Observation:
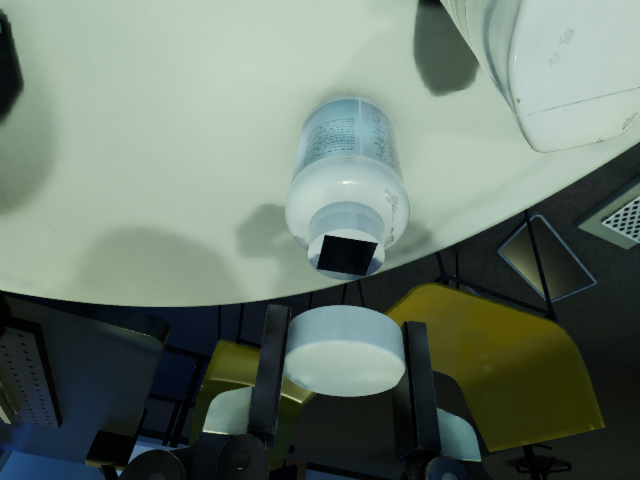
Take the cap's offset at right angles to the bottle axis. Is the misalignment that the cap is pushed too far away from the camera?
Yes

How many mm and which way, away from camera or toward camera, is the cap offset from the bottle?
2 mm away from the camera.
